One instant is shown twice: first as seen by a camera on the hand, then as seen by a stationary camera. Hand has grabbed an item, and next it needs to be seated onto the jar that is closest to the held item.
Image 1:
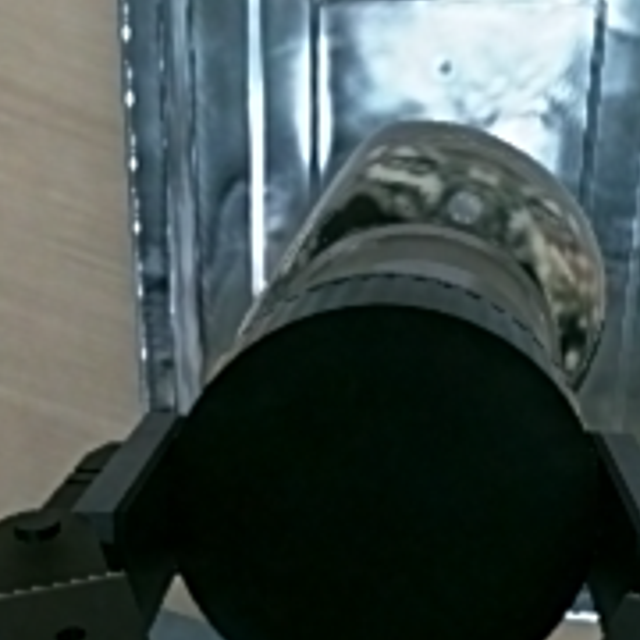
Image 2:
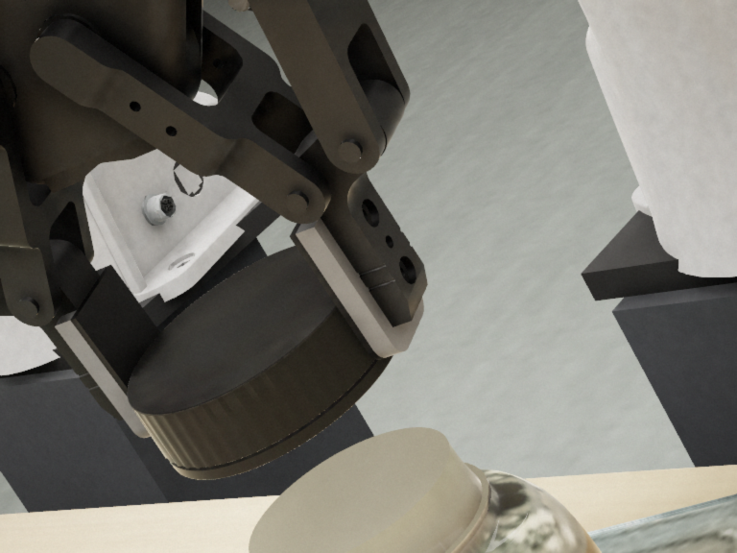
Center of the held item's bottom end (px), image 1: (388, 460)
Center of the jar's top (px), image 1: (410, 394)
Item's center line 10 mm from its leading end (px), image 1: (386, 487)
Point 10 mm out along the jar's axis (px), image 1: (409, 416)
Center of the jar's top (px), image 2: (348, 496)
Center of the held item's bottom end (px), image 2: (285, 387)
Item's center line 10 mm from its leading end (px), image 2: (262, 355)
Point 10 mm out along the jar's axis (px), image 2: (328, 463)
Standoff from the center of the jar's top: 34 mm
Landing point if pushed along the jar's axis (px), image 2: (354, 501)
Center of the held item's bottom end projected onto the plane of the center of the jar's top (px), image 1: (395, 377)
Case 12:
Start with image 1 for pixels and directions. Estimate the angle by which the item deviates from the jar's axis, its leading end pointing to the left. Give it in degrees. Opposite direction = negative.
1
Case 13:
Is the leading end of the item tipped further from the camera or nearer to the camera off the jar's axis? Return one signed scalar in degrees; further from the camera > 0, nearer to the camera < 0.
5
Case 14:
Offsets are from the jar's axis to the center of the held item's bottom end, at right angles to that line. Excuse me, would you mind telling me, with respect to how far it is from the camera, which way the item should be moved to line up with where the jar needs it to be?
Farther from the camera
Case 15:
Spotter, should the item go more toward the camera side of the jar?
No
